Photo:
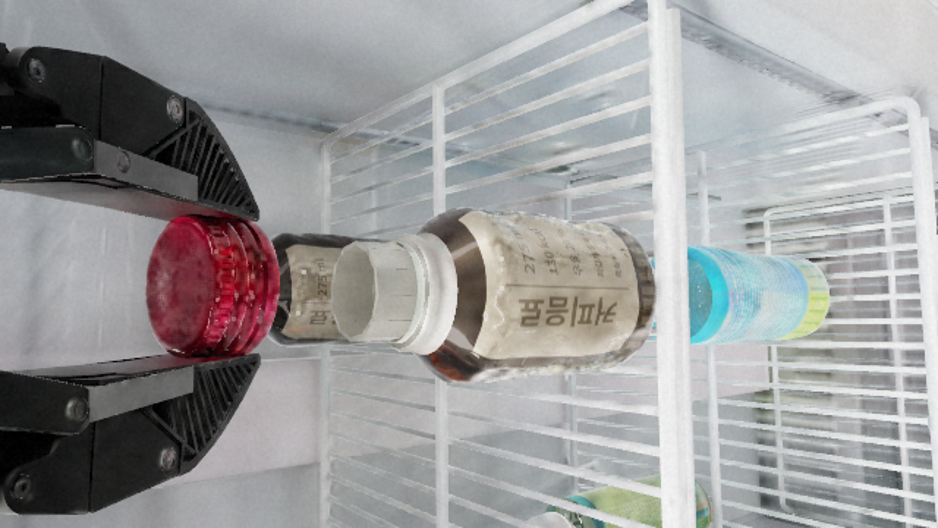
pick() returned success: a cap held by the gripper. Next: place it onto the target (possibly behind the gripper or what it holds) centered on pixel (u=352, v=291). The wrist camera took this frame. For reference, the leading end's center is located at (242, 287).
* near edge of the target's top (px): (378, 291)
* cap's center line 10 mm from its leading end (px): (208, 286)
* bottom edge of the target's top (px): (351, 341)
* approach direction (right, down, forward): [0.79, 0.04, 0.62]
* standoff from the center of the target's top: 39.8 mm
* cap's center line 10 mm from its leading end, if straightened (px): (205, 286)
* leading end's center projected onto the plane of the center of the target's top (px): (367, 289)
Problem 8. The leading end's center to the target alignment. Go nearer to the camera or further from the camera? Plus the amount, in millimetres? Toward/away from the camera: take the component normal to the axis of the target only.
9.8 mm further
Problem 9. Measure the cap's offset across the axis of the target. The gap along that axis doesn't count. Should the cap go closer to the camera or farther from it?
Farther
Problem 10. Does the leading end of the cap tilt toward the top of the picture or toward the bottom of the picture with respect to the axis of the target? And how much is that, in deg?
0°
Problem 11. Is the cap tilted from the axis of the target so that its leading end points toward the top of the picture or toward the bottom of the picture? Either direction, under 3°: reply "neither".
neither
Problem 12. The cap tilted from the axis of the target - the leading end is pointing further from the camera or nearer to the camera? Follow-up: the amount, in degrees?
14° further
